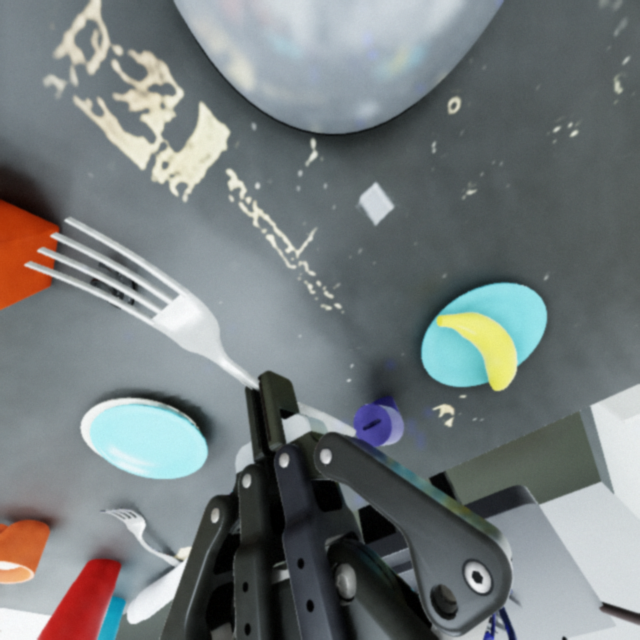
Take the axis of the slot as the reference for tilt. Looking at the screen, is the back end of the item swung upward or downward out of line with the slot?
upward
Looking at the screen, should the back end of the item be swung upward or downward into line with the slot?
downward
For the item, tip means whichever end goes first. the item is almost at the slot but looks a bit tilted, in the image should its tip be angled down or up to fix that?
its tip should be angled up.
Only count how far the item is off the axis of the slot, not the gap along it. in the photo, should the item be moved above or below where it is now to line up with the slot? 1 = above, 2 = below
1
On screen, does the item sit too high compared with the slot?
No
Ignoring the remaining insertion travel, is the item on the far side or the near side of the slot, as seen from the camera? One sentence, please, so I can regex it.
It is on the far side.
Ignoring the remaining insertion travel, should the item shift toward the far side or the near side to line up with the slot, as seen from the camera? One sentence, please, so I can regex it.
It should shift toward the near side.
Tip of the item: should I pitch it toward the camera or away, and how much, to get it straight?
Away, 6°
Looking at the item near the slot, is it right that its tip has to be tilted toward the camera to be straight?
No
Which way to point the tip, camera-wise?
Away from the camera.
